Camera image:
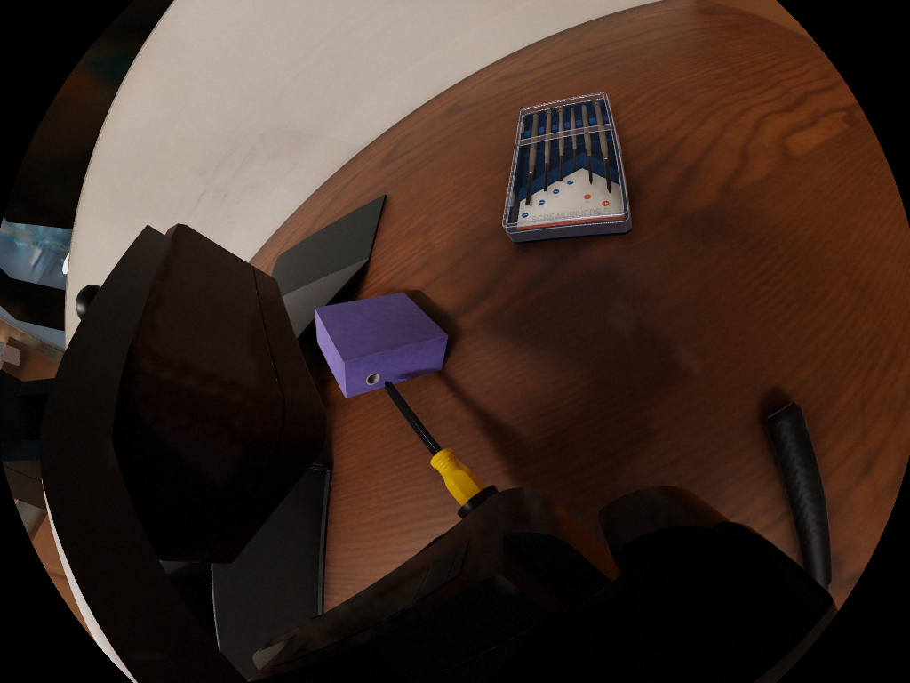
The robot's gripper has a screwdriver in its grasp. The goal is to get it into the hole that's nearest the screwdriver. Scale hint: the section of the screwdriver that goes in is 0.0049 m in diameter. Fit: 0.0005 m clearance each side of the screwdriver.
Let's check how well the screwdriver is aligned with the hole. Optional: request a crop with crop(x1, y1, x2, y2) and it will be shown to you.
crop(330, 340, 430, 440)
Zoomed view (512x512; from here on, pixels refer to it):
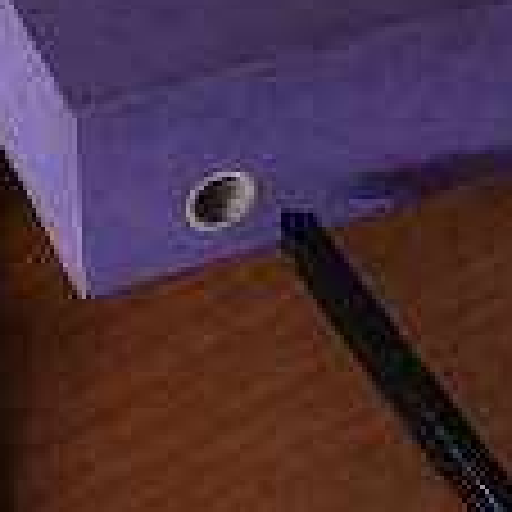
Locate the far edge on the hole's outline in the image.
[232, 217]
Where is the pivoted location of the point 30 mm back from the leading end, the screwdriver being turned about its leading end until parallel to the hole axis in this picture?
[444, 438]
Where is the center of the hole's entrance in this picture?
[220, 200]
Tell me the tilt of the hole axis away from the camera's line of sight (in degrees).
48 degrees
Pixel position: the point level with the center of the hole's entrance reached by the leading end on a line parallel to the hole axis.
[268, 191]
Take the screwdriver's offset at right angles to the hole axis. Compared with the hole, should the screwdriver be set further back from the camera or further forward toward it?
Further forward
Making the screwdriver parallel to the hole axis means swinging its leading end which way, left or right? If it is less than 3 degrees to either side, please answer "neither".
neither
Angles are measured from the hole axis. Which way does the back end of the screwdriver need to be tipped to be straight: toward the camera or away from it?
The back end needs to be tipped toward the camera.
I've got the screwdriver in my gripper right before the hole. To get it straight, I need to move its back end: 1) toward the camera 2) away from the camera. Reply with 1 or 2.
1
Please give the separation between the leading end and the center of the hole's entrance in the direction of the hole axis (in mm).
3.6 mm
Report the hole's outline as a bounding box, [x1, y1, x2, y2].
[192, 176, 248, 224]
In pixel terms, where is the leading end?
[284, 215]
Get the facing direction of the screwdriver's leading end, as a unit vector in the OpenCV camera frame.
[-0.59, -0.57, 0.58]
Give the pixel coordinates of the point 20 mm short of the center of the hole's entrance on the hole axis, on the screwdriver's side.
[315, 343]
